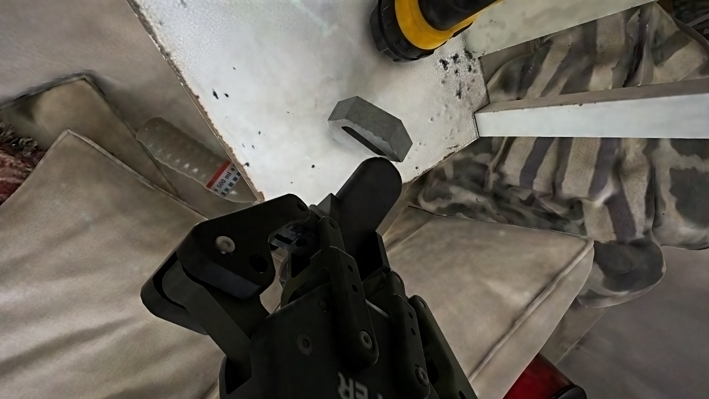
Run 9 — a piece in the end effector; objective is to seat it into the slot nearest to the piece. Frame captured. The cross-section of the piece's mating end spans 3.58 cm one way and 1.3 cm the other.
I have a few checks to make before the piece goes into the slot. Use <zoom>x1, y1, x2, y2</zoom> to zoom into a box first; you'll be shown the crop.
<zoom>290, 80, 490, 280</zoom>
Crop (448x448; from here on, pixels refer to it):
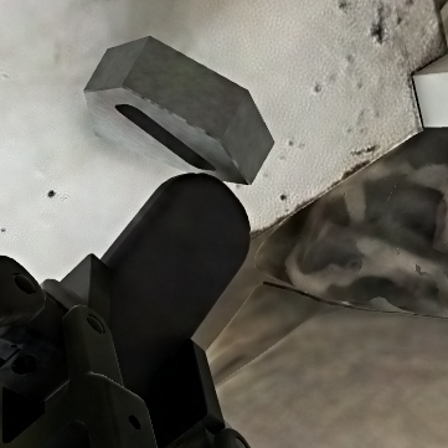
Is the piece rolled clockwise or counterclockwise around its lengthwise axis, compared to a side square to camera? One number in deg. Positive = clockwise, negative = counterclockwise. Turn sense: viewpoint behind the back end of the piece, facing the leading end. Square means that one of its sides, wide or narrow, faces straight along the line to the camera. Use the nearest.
26
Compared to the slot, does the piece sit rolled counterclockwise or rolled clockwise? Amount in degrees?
Counterclockwise, 4 degrees
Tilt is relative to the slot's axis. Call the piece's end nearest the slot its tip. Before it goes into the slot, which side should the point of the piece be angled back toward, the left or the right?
It should be angled back toward the left.
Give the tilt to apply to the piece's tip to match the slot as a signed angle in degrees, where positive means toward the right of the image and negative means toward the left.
-8°
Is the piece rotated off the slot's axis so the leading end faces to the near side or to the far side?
Far side
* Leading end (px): (226, 193)
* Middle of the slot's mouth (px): (166, 139)
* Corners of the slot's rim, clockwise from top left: (109, 105), (131, 103), (221, 172), (195, 168)
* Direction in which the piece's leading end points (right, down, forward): [0.59, -0.76, 0.27]
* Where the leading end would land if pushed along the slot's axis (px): (235, 177)
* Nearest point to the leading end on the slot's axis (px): (157, 155)
